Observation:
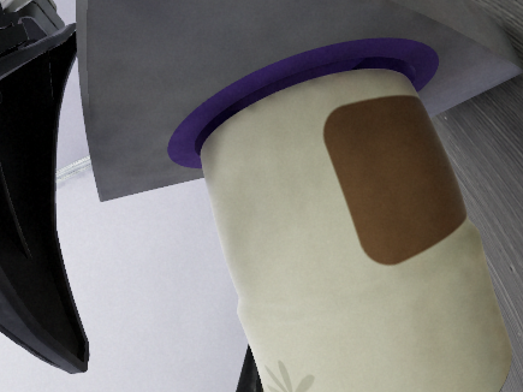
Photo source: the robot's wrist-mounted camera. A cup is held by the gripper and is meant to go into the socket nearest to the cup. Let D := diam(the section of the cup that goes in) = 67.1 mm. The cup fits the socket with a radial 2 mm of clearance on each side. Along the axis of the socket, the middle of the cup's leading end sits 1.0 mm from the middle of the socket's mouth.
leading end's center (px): [307, 118]
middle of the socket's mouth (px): [308, 119]
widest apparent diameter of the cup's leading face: 213 px
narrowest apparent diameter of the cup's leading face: 64 px
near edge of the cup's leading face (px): [291, 78]
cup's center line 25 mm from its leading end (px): [334, 199]
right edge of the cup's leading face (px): [404, 87]
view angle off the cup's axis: 74.0 deg
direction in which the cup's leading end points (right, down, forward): [-0.31, -0.95, 0.09]
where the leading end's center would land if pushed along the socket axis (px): [305, 115]
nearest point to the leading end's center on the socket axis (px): [309, 122]
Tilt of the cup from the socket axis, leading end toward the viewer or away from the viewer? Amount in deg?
0.3 deg away
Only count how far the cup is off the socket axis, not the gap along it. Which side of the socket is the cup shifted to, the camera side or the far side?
The camera side, 4.3 mm.
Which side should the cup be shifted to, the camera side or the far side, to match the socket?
The far side, 4.3 mm.
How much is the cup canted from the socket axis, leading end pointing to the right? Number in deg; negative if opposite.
0.8
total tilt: 0.8 deg
